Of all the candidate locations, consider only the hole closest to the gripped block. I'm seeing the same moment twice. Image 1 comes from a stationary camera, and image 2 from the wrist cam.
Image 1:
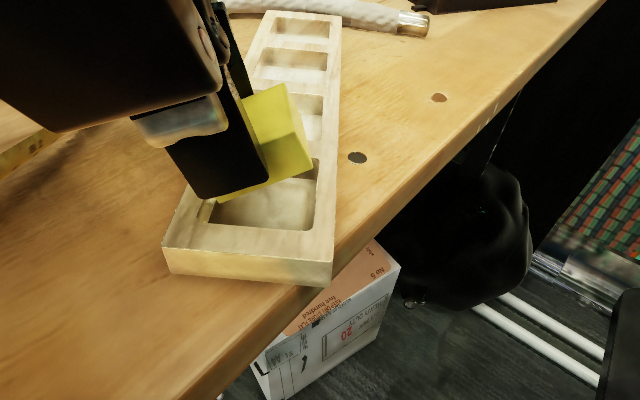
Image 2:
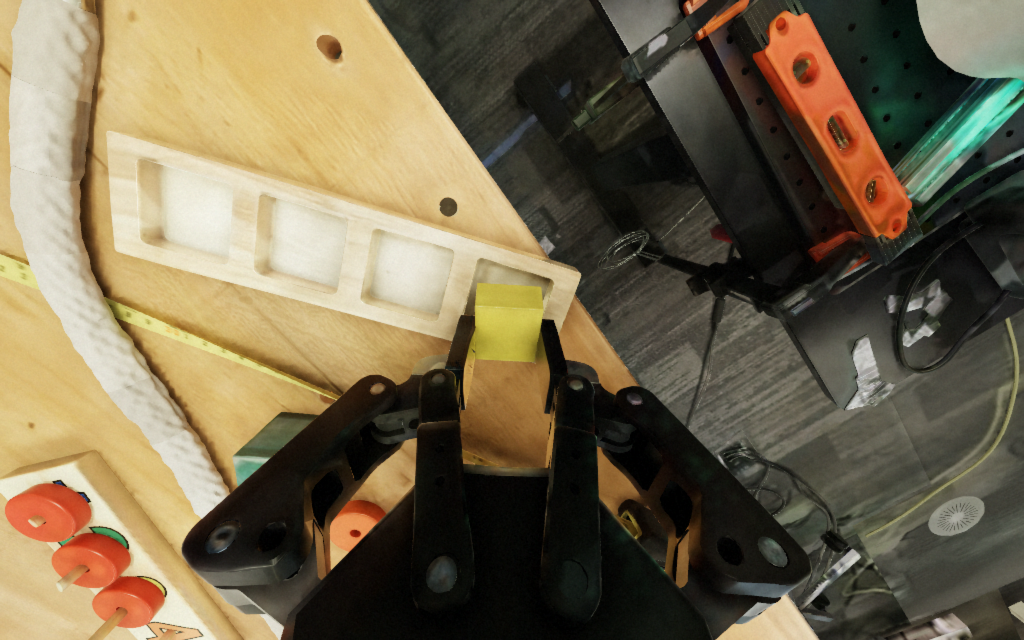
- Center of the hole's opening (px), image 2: (505, 304)
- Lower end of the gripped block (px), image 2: (507, 312)
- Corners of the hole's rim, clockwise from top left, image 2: (478, 256), (555, 280), (531, 348), (458, 328)
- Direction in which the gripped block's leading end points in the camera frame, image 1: [0.31, 0.63, 0.71]
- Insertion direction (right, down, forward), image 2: [-0.02, -0.32, 0.95]
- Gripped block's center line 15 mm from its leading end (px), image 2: (507, 334)
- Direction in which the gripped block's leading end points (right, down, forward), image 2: [-0.01, -0.66, 0.75]
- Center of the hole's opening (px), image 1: (263, 186)
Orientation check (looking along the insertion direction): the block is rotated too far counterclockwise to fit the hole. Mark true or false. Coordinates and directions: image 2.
True
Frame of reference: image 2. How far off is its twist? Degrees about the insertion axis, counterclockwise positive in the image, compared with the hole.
+13
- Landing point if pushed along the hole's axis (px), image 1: (264, 187)
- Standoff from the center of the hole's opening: 13.2 mm
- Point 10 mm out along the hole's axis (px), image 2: (505, 310)
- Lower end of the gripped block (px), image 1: (263, 158)
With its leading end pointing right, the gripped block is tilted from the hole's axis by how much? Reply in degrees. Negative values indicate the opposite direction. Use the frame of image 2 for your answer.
+1
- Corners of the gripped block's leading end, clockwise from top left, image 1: (219, 150), (301, 118), (314, 169), (219, 204)
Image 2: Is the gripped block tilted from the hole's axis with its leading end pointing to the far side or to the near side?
Near side
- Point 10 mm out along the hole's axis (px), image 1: (262, 165)
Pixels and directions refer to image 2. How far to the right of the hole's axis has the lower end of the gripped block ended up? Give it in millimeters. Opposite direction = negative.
+0.5
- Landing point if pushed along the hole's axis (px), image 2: (506, 304)
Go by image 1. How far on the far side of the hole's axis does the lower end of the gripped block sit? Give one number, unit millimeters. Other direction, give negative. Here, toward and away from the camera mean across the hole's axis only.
-0.5
